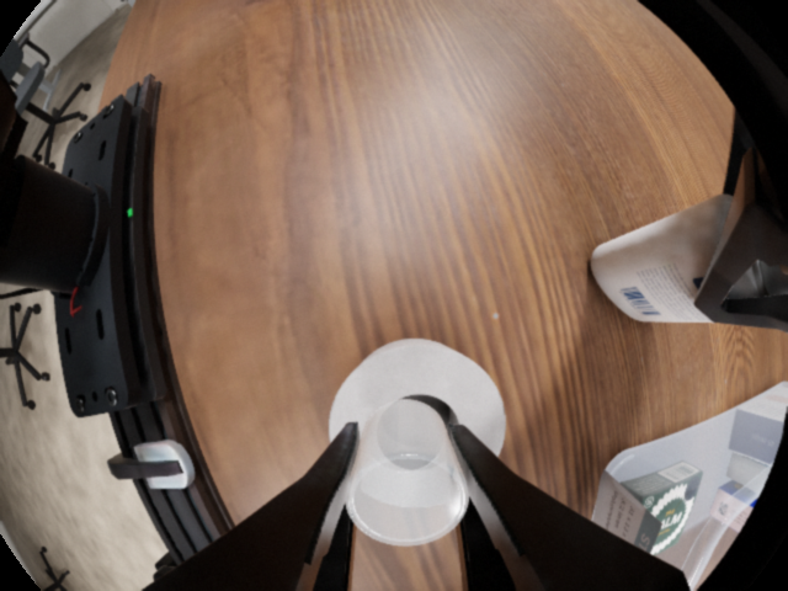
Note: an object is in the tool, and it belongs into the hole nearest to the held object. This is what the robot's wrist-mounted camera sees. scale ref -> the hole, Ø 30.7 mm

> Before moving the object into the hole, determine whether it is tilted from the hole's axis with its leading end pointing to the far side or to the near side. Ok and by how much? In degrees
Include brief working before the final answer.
If it were straight, the object would be seen about 21° from end-on
It's seen about 24° from end-on
Its tail end leans 24 - 21 = 3° to the far side, so its leading end points to the near side
Final answer: Near side, 3°
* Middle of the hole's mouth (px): (418, 434)
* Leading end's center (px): (404, 437)
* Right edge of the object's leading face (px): (446, 433)
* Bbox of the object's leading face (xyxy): [362, 398, 446, 472]
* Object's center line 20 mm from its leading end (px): (405, 463)
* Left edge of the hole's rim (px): (376, 437)
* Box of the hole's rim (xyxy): [376, 394, 459, 470]
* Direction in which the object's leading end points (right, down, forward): [0.02, 0.03, 1.00]
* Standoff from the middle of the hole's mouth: 3.7 mm
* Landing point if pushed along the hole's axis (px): (404, 434)
